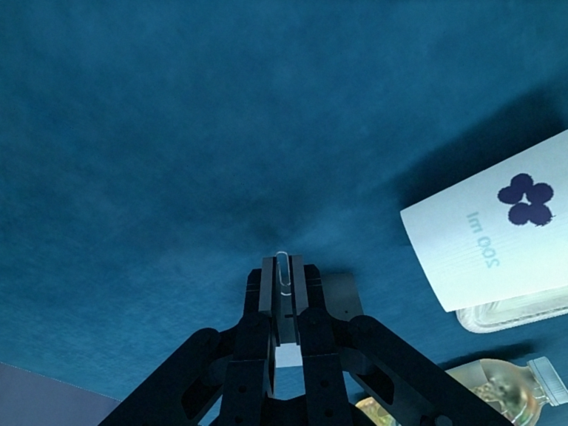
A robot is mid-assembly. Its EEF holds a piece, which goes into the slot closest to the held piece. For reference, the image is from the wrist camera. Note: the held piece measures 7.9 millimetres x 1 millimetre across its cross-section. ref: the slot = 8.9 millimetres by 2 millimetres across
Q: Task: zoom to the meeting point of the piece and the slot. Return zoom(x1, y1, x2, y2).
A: zoom(230, 230, 340, 340)
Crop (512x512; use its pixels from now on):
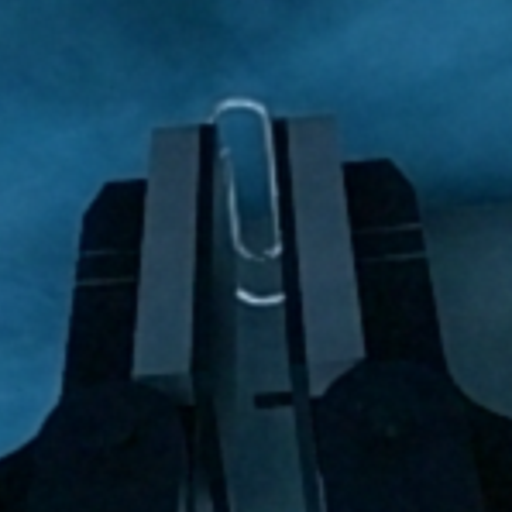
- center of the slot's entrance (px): (289, 398)
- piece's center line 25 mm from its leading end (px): (244, 124)
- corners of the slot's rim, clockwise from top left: (252, 393), (325, 388), (327, 403), (253, 408)
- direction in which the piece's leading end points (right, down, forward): [0.10, 0.85, 0.51]
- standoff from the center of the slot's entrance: 21.2 mm
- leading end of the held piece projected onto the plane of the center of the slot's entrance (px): (261, 400)
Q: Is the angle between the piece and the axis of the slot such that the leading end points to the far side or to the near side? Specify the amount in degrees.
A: near side, 13°
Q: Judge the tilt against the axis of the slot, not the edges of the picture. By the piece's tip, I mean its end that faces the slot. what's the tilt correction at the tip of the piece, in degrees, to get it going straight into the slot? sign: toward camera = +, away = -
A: -13°
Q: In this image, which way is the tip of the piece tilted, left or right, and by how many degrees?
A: Right, 8 degrees
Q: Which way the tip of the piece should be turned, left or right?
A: It should be turned to the left.
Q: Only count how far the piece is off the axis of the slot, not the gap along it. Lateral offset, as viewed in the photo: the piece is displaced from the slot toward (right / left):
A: Left
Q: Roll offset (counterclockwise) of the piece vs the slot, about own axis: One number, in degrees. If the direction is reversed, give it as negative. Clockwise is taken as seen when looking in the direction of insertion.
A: -3
